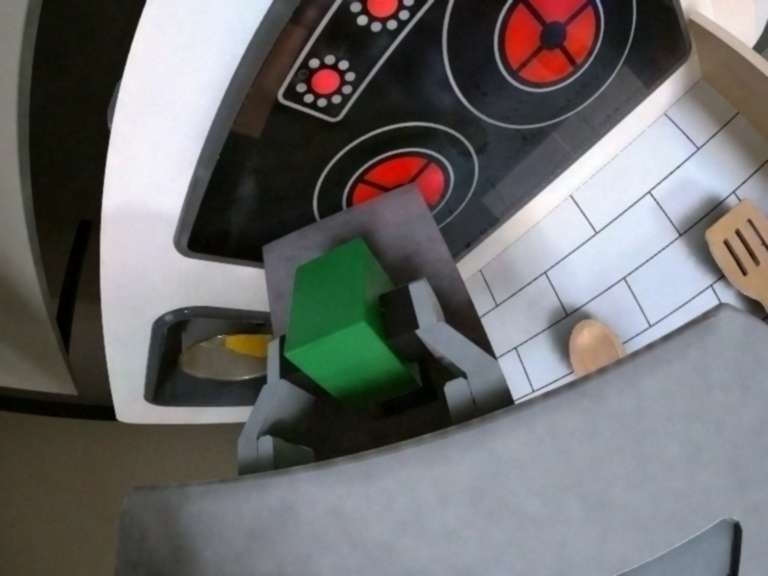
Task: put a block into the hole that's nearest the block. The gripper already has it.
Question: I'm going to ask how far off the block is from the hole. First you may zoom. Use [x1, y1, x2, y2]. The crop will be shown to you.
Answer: [290, 240, 490, 440]
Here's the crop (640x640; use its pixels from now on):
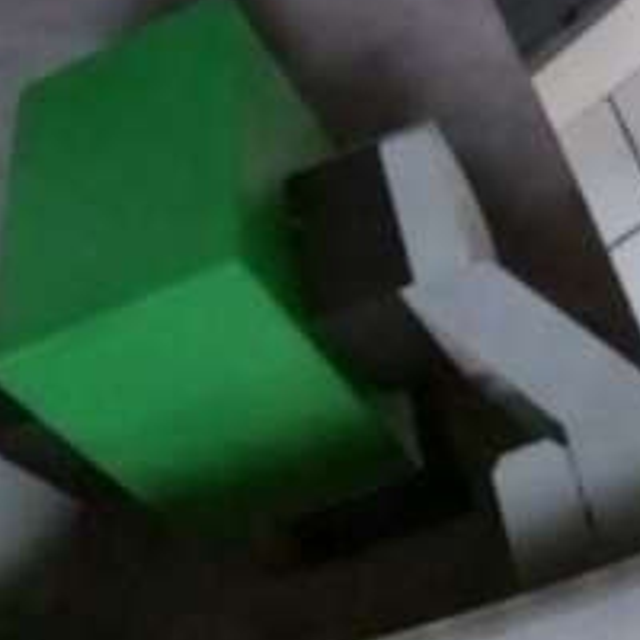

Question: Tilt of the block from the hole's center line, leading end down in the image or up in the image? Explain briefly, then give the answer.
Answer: Leading end at [294, 369]
30 mm back along its center line: [148, 205]
If it were straight, that would be at [205, 285]
The difference has a component of 94.6 px up in the image
At about 10.25 px/mm, that's 94.6 / 10.25 = 9.2 mm
Its back end leans asin(9.2 / 30) = 18° that way, so its leading end points down in the image
Answer: Down

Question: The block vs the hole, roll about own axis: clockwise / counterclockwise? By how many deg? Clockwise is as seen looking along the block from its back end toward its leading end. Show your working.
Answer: Across its leading end, its midline runs from [194, 406] to [400, 328]
Matched to the hole, that would run from [195, 412] to [399, 322]
So it's rolled about 4° clockwise
Answer: Clockwise, 4°

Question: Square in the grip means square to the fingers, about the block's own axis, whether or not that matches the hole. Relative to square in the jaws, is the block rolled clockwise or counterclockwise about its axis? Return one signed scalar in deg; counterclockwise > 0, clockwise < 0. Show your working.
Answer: Across its leading end, its midline runs from [194, 406] to [400, 328]
Square in the fingers, that would run from [194, 407] to [400, 327]
So it's rolled about 1° clockwise
Answer: -1

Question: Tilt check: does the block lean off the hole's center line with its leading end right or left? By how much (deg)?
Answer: Right, 13°
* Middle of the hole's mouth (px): [324, 402]
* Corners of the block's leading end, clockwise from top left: [191, 284], [378, 207], [426, 475], [199, 549]
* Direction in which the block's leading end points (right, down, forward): [0.46, 0.64, 0.62]
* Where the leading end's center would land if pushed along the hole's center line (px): [330, 403]
